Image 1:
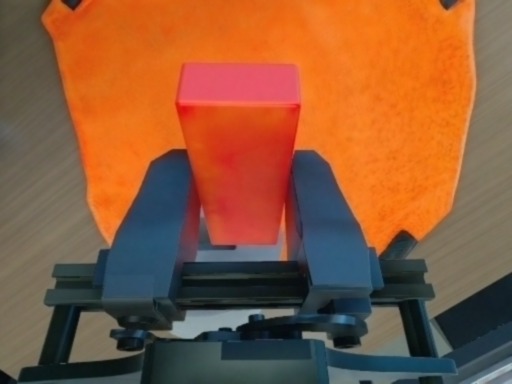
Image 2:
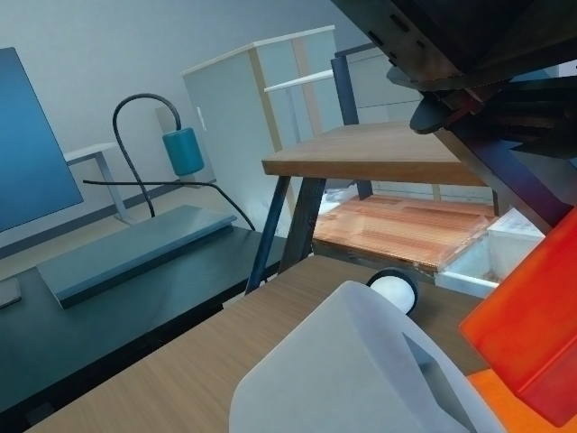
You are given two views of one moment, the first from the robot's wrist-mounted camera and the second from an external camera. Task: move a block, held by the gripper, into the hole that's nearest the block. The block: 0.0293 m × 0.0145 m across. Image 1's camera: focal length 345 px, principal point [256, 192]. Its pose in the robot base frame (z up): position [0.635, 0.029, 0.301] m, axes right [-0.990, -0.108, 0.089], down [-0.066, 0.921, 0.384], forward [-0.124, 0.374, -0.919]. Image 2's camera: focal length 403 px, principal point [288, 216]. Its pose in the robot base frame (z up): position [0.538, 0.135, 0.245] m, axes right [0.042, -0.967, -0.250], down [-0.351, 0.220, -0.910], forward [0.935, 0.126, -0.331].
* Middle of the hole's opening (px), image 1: [202, 233]
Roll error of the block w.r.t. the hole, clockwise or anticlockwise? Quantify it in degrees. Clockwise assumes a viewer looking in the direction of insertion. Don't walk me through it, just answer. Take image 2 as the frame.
Clockwise, 4°
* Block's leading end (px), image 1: [244, 230]
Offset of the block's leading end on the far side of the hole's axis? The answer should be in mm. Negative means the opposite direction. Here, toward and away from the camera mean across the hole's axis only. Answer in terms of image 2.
-20.2
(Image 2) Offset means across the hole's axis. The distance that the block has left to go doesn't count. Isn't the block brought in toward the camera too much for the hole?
Yes
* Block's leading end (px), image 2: [501, 373]
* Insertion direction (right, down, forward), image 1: [-0.07, 0.56, 0.82]
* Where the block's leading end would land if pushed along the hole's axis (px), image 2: [444, 417]
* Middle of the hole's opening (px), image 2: [437, 379]
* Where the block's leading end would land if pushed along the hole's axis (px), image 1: [242, 248]
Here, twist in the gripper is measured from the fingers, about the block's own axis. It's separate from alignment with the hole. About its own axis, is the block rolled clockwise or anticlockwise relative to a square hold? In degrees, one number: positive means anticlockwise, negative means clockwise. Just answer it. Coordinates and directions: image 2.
-1
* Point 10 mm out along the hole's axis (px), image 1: [201, 223]
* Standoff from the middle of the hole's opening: 18.4 mm
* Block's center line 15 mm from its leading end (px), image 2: [545, 330]
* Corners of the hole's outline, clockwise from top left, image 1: [170, 217], [235, 216], [236, 249], [167, 251]
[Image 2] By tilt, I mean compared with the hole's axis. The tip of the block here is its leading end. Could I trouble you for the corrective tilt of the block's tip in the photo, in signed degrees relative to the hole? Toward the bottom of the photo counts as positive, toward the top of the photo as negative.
-5°
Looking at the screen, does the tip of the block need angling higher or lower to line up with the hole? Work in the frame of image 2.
Higher
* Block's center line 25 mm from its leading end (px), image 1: [243, 204]
